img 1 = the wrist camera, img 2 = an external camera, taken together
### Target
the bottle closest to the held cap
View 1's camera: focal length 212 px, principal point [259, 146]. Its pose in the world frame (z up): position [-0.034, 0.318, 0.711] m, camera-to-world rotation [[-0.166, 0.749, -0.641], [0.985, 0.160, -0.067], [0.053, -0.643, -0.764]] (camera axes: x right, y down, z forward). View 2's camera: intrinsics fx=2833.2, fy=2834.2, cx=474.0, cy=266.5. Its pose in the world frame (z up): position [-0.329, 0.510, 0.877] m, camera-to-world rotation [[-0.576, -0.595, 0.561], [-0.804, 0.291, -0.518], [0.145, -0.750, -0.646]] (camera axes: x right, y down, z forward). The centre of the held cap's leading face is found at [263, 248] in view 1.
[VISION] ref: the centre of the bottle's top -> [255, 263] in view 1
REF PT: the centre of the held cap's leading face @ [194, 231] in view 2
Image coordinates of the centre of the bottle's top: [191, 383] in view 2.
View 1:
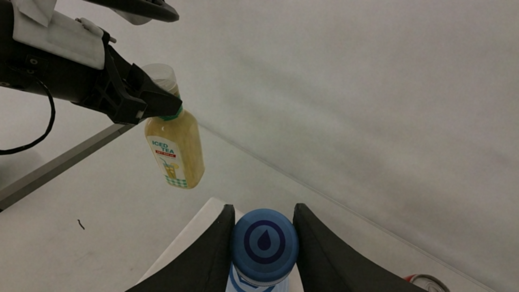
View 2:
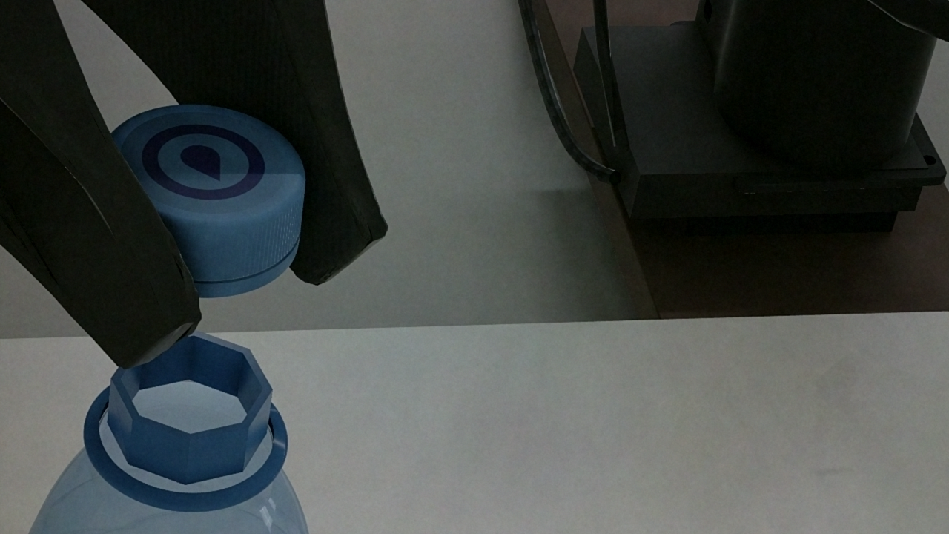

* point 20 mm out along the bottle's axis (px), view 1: [256, 255]
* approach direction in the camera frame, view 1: [-0.05, 0.64, 0.76]

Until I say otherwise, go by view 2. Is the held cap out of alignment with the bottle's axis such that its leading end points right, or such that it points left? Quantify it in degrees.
left, 1°

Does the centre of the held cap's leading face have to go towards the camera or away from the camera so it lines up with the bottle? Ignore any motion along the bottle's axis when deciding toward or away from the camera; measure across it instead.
away

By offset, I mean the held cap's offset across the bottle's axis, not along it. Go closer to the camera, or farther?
Farther.
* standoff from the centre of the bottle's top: 33.1 mm
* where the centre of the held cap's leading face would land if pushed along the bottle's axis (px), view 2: [177, 390]
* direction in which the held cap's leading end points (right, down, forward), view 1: [-0.02, 0.63, 0.77]

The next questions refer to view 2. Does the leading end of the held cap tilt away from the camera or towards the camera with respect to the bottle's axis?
towards
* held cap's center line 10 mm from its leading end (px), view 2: [201, 179]
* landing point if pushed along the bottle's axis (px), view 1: [259, 263]
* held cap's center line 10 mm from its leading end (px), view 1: [264, 242]
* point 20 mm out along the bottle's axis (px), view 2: [202, 289]

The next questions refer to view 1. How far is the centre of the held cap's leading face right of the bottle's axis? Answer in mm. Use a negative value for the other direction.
2.9

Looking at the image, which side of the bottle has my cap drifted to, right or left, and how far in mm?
Right, 2.9 mm
